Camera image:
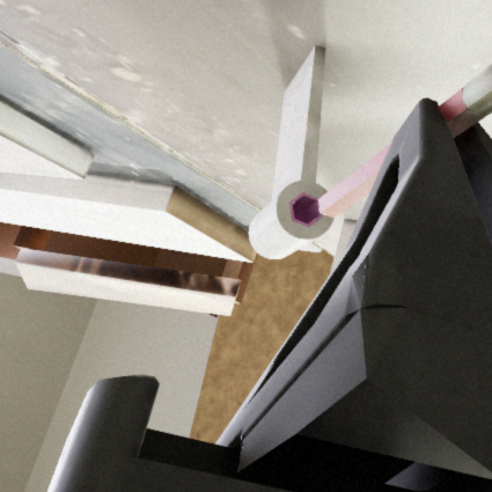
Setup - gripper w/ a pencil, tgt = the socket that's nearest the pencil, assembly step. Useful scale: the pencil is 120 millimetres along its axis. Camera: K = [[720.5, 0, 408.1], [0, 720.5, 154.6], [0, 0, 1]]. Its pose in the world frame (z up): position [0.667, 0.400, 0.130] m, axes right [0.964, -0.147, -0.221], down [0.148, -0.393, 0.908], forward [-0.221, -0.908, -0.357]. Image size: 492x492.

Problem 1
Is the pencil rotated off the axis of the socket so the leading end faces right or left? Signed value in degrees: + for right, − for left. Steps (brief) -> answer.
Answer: Leading end at (320, 211)
50 mm back along its center line: (378, 170)
If it were straight, that would be at (371, 175)
The difference has a component of 6.7 px right
At about 3.62 px/mm, that's 6.7 / 3.62 = 1.9 mm
Its tail end leans asin(1.9 / 50) = 2° that way, so its leading end points left
So: -2

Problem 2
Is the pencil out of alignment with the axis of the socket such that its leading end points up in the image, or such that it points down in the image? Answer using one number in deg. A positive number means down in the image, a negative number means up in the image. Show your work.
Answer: Leading end at (320, 211)
50 mm back along its center line: (378, 170)
If it were straight, that would be at (371, 175)
The difference has a component of 6.1 px up in the image
At about 3.69 px/mm, that's 6.1 / 3.69 = 1.7 mm
Its tail end leans asin(1.7 / 50) = 2° that way, so its leading end points down in the image
So: 2

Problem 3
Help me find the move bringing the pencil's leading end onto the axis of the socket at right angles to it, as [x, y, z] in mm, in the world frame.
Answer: [-0.7, 0.4, -4.7]

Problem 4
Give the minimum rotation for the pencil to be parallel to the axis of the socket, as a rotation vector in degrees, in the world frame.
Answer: [2, -1, 2]

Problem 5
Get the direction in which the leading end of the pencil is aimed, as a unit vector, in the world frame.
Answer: [-0.54, -0.84, 0.04]

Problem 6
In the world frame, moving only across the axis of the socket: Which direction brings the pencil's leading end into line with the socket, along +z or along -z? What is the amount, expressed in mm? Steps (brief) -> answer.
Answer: Move right ≈ 0.3 mm, along [0.83, -0.51, -0.24]
Move down in the image ≈ -4.7 mm, along [0.20, -0.12, 0.97]
z: 0.3 × -0.24 + -4.7 × 0.97 = -4.6 mm
So: 4.6 mm -z

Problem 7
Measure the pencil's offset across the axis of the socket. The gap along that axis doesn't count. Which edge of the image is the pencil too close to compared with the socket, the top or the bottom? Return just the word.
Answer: bottom

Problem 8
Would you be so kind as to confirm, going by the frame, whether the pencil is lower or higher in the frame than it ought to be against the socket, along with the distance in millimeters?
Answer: Lower, 4.7 mm

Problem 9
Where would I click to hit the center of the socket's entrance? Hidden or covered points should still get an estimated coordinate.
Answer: (306, 209)

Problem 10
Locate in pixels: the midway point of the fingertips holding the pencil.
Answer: (435, 125)

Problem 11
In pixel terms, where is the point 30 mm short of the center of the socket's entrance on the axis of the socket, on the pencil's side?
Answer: (329, 191)

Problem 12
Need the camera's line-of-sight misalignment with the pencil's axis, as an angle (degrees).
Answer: 22

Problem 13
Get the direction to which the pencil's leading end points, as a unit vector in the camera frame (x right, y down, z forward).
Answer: [-0.41, 0.29, 0.87]

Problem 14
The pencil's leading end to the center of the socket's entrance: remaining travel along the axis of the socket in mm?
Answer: 20.7 mm

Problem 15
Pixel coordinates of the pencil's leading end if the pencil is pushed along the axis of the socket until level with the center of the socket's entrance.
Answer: (304, 222)

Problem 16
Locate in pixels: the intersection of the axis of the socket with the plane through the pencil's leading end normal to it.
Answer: (321, 197)
